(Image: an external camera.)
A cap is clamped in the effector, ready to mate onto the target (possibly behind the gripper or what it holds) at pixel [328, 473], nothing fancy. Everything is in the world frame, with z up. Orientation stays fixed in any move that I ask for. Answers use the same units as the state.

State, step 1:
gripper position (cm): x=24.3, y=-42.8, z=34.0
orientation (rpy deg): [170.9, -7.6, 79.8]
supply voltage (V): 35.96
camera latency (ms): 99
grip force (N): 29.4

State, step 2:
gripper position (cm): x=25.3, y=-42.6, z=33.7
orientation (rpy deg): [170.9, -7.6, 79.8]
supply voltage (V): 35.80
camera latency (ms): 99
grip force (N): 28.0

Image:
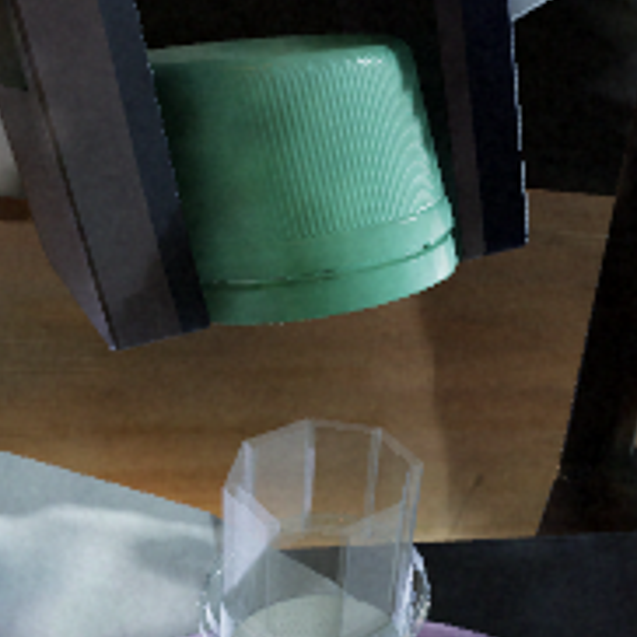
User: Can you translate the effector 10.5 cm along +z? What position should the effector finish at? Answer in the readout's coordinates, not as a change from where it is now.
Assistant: x=25.3, y=-42.6, z=44.2
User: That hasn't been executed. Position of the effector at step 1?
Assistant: x=24.3, y=-42.8, z=34.0
